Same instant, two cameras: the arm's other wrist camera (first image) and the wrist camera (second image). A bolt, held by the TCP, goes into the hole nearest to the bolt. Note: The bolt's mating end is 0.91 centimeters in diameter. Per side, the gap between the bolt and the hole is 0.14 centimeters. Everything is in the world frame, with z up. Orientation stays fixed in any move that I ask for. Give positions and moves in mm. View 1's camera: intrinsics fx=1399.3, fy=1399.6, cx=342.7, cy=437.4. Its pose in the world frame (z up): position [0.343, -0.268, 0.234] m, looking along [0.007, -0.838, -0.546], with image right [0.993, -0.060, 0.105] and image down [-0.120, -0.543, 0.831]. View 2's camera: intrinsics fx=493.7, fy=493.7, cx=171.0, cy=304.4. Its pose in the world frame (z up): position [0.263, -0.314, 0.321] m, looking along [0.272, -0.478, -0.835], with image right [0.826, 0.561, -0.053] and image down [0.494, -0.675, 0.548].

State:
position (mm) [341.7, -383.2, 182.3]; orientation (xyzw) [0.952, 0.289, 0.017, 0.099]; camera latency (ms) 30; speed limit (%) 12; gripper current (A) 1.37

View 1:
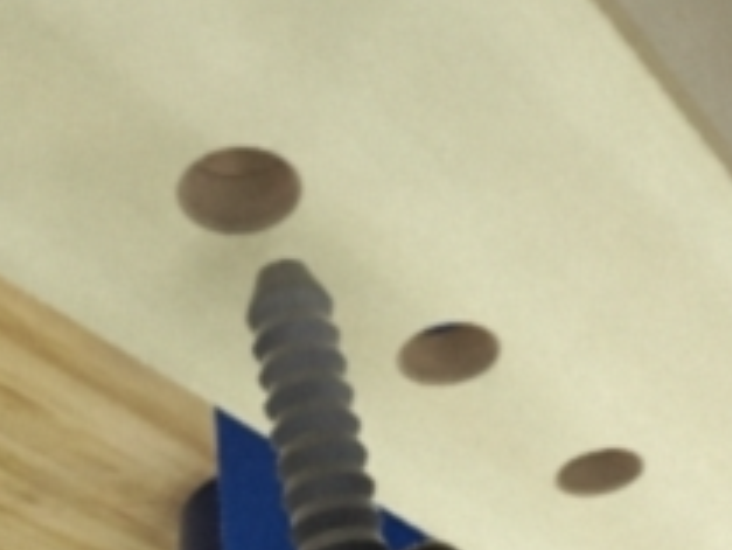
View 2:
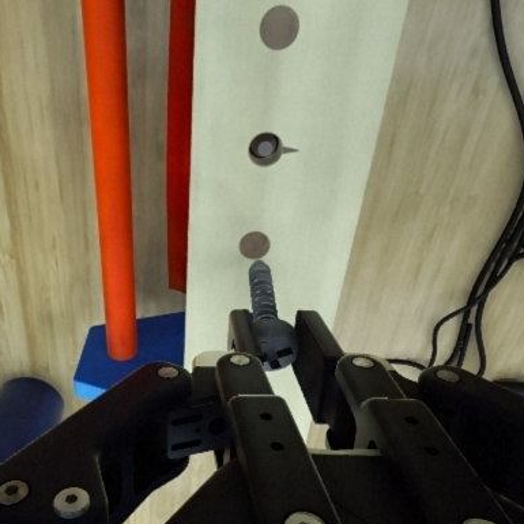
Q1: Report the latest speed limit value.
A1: 12%

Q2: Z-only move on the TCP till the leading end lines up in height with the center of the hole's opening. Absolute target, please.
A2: [341.7, -383.2, 172.9]

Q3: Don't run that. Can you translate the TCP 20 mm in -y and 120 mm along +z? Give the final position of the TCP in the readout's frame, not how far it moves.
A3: [341.7, -403.2, 302.3]
